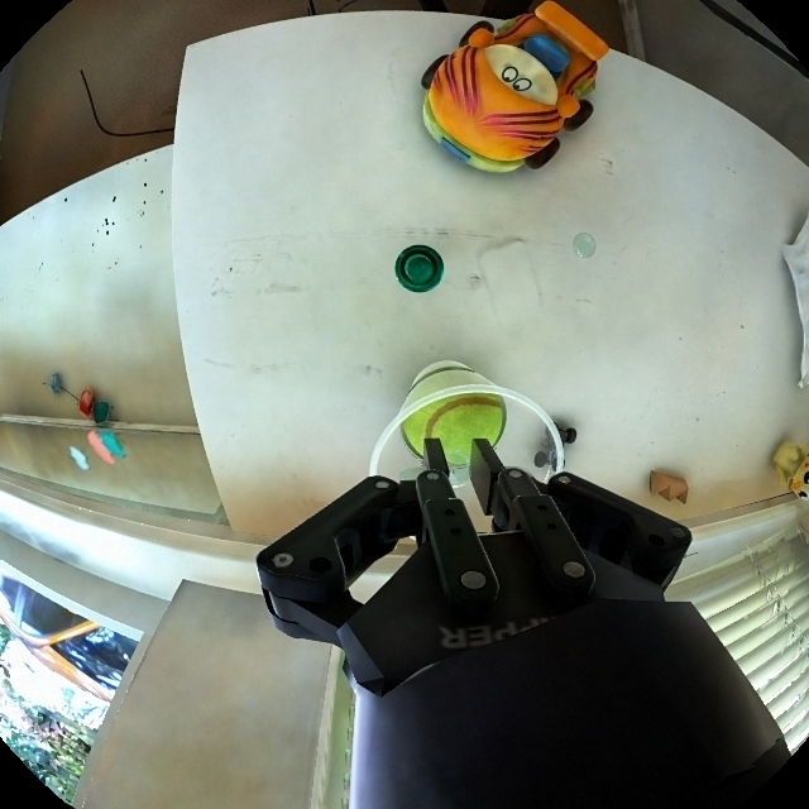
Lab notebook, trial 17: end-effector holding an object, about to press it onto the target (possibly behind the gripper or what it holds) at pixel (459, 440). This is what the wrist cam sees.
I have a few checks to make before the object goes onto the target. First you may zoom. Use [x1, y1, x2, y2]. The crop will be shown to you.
[350, 390, 480, 520]
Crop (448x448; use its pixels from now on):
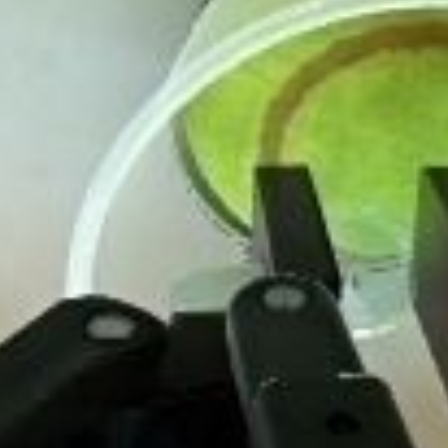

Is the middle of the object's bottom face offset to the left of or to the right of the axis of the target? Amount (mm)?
left, 6.8 mm

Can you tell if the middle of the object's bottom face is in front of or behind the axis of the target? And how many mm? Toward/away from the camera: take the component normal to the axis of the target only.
in front, 3.1 mm
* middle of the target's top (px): [376, 173]
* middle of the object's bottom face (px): [352, 264]
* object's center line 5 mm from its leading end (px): [357, 281]
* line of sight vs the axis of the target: 31°
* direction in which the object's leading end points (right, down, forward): [-0.03, -0.33, 0.94]
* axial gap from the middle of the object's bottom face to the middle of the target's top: 28.0 mm
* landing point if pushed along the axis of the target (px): [332, 168]
